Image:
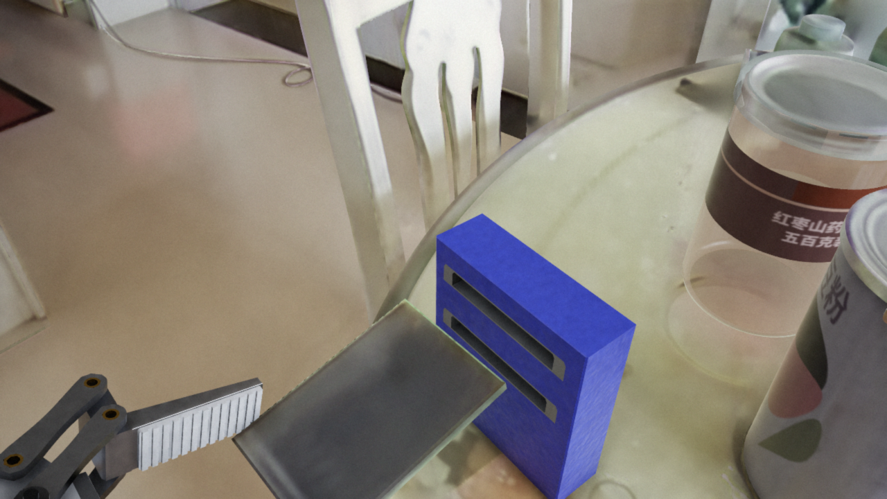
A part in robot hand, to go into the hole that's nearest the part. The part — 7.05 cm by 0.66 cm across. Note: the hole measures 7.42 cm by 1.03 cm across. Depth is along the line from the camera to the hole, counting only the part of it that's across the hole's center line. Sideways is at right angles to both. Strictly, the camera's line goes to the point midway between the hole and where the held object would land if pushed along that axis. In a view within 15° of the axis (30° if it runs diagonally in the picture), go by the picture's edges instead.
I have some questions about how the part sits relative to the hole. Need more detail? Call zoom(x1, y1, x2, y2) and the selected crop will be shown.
zoom(190, 9, 680, 499)
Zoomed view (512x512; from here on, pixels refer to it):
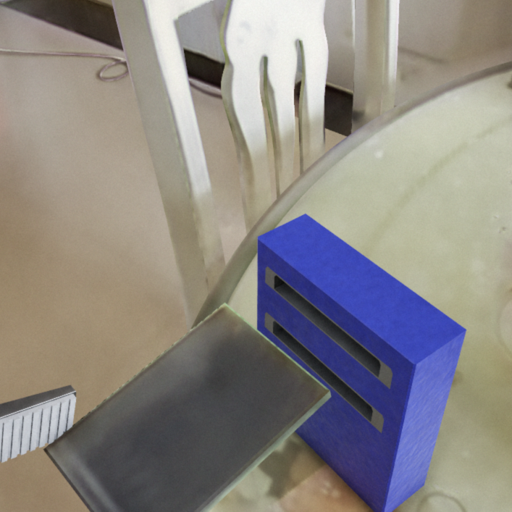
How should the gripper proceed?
Tilt the part's rear end 10° up in the image and 9° towards the camera, pivoting on its leading end. Move the part 2.1 mm down in the image. Then guide it straight in.
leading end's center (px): (274, 346)
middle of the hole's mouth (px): (323, 322)
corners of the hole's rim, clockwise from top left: (274, 273), (381, 362), (378, 377), (274, 288)
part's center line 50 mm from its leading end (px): (190, 419)
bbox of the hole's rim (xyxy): [274, 273, 381, 377]
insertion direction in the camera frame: [0.78, -0.39, 0.48]
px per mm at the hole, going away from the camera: 1.1
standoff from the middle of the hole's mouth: 29.0 mm
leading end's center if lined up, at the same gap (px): (276, 350)
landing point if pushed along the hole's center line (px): (322, 318)
